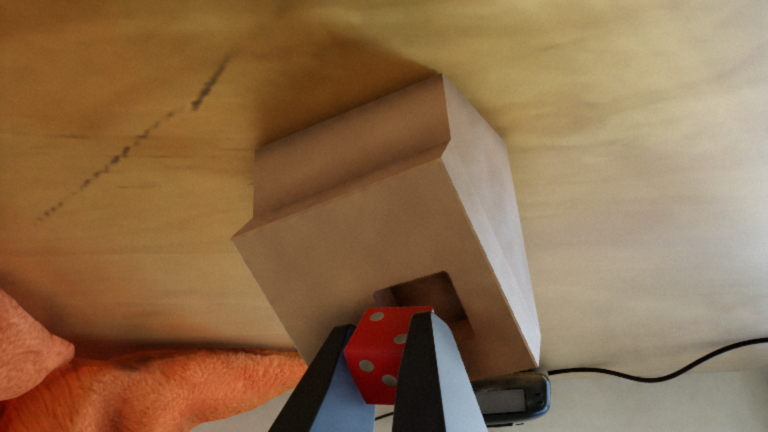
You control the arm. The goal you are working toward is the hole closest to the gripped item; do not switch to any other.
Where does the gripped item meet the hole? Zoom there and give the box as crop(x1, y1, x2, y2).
crop(260, 180, 510, 430)
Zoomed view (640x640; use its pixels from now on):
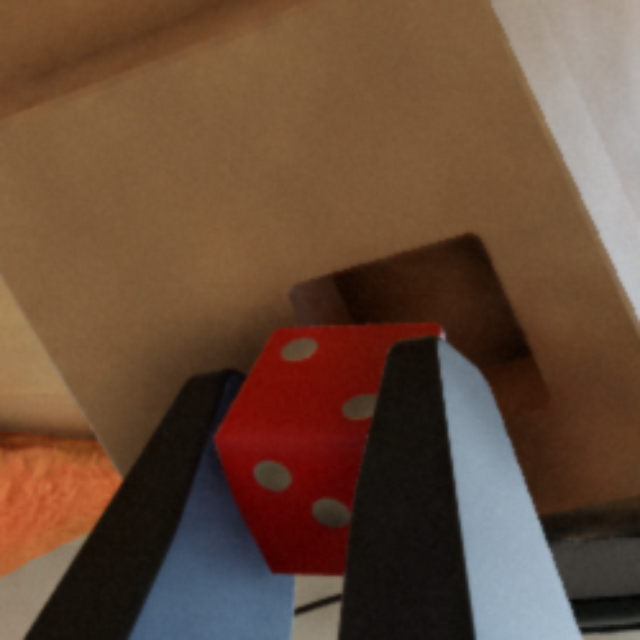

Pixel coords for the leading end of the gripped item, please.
(373, 390)

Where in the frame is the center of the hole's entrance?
(418, 345)

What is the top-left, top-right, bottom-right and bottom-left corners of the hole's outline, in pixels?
(278, 288), (475, 230), (561, 404), (366, 450)

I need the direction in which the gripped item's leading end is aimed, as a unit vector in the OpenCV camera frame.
[0.30, -0.47, 0.83]

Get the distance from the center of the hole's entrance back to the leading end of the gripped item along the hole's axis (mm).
2 mm

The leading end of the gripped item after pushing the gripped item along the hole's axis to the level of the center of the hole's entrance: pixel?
(380, 374)

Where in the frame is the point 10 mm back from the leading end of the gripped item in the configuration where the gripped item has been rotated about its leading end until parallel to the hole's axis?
(343, 464)

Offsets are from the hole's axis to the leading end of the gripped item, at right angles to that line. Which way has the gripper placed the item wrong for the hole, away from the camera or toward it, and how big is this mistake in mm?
Away from the camera, 4 mm.

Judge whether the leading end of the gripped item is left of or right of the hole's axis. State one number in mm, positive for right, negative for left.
-2

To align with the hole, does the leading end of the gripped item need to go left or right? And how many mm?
right, 2 mm

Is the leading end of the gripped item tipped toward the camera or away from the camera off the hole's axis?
toward

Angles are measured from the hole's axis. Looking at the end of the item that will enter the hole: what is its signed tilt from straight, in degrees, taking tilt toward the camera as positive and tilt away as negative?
3.8°

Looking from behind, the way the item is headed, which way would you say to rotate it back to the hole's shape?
Counterclockwise.

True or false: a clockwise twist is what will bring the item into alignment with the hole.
False

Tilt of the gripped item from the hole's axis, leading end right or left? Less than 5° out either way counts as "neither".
neither
